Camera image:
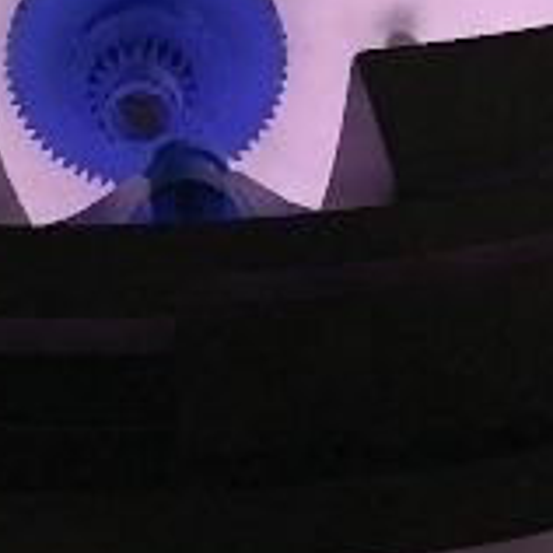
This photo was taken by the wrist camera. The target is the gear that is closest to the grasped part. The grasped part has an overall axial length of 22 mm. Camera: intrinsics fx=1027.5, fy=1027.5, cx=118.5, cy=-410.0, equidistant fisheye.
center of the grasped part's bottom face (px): [186, 175]
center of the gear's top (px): [140, 115]
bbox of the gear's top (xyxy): [99, 78, 180, 151]
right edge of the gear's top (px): [181, 115]
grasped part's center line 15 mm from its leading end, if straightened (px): [189, 212]
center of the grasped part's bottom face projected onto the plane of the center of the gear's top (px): [183, 122]

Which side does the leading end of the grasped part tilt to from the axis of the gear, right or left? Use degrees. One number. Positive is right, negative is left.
1

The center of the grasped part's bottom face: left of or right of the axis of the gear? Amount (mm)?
right, 8 mm

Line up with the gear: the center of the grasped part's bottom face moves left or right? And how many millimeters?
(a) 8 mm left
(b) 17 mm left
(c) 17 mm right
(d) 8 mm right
a

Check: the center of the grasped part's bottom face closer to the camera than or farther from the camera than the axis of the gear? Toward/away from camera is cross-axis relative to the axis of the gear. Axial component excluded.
farther

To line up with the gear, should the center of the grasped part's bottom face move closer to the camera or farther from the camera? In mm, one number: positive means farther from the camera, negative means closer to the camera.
-2
